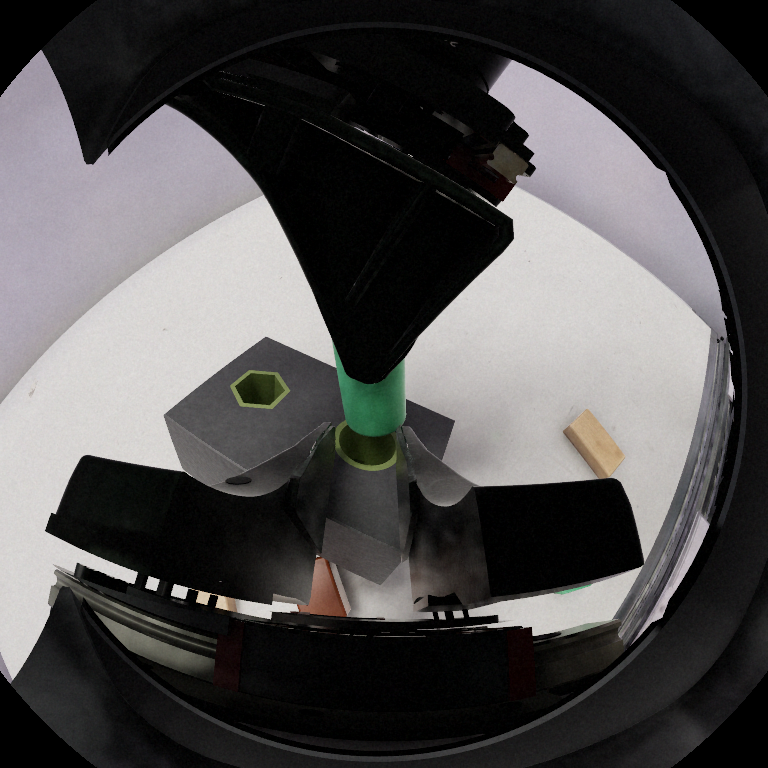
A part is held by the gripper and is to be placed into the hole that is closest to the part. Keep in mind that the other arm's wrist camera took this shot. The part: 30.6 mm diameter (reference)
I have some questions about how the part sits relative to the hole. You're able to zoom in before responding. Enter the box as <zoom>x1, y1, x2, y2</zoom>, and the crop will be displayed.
<zoom>310, 360, 430, 480</zoom>
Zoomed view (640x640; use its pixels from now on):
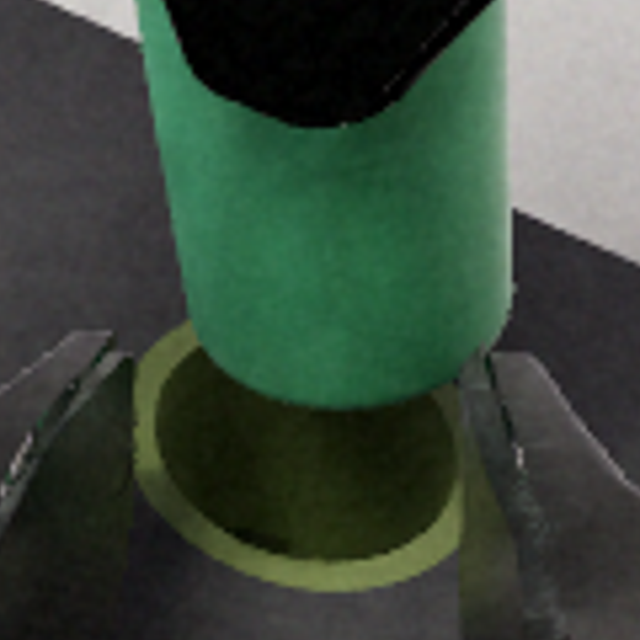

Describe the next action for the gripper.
Swing the part's rear end 16° right, pivoting on its leading end. Move the part 1.5 mm towards the camera. Then guide it straight in.
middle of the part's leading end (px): (351, 301)
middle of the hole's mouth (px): (307, 437)
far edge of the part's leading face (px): (381, 198)
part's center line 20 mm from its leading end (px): (334, 136)
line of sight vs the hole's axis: 41°
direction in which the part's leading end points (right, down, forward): [0.06, 0.79, 0.62]

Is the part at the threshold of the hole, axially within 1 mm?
no
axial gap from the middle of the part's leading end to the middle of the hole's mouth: 18.8 mm
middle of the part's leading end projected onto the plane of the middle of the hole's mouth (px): (312, 427)
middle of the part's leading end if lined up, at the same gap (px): (346, 312)
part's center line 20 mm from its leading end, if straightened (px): (399, 144)
